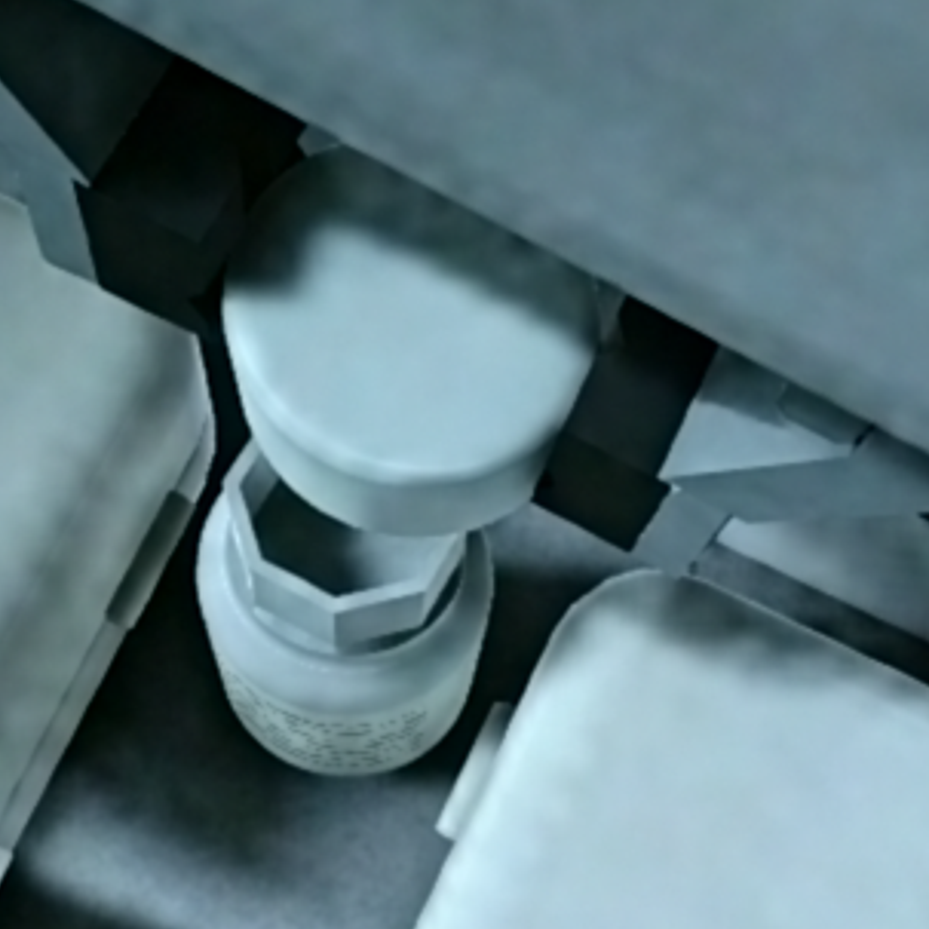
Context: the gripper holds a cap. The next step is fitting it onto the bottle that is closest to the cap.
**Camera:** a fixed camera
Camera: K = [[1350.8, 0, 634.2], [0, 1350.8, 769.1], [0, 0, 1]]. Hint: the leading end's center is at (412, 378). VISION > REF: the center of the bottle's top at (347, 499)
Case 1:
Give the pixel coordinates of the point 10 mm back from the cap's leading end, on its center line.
(415, 326)

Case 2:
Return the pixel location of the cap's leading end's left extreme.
(240, 364)

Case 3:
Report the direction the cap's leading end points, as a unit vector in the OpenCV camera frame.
[-0.18, 0.15, 0.97]

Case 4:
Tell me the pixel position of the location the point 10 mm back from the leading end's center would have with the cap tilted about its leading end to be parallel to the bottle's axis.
(418, 315)

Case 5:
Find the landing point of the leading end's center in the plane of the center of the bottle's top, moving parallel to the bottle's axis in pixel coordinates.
(405, 477)

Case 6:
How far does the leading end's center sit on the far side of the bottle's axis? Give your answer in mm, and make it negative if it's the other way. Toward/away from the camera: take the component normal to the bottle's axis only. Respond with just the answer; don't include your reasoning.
+2.9

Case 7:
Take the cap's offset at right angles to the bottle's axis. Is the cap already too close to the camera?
No

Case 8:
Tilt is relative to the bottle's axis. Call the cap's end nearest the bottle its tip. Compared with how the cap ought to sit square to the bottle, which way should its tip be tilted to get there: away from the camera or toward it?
Toward it

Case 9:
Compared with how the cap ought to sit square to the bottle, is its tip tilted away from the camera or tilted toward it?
Away from the camera
